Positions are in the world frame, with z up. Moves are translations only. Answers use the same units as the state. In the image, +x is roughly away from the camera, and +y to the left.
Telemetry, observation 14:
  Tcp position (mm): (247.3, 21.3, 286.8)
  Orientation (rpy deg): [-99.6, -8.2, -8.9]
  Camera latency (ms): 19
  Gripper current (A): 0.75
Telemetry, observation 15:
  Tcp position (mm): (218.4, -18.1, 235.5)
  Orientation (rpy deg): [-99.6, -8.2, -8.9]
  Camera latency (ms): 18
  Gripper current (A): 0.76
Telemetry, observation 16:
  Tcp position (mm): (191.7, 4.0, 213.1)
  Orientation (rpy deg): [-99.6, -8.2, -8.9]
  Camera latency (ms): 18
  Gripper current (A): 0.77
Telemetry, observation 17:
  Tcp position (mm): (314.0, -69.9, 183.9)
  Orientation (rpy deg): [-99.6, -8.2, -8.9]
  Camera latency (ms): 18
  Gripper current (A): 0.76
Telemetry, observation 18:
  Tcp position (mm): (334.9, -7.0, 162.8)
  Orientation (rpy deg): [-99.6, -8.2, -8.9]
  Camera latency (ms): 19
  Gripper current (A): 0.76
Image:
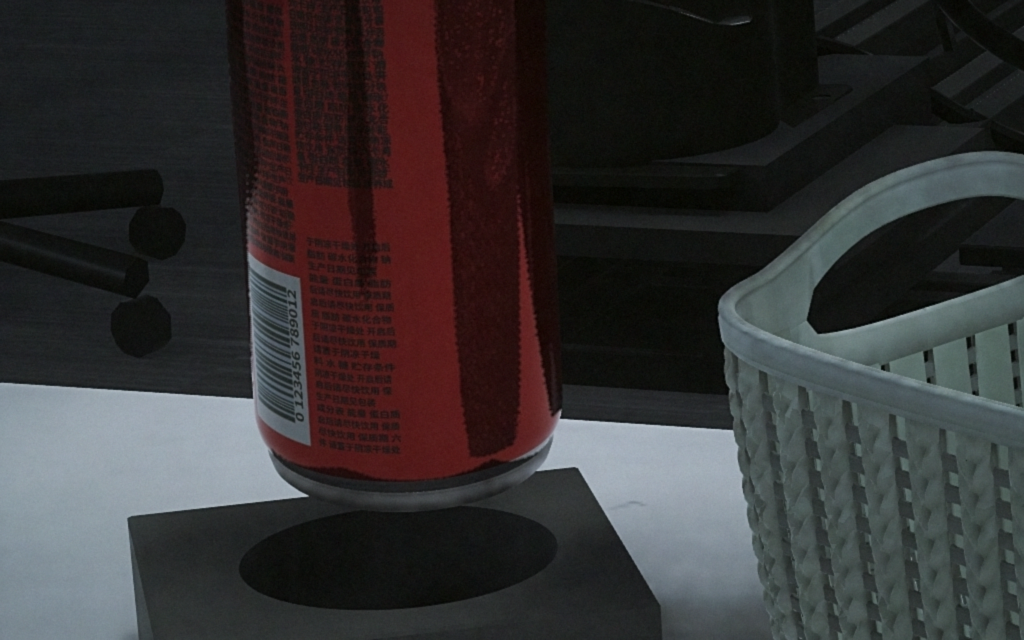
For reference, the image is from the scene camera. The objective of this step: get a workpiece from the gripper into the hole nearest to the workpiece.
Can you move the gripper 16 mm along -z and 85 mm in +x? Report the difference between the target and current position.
(85.0, 0.0, -16.0)
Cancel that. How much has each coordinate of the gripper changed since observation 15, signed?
(116.5, 11.1, -72.7)
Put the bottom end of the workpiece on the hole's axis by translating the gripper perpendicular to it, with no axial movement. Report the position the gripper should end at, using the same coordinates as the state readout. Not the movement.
(337.0, -3.3, 162.8)
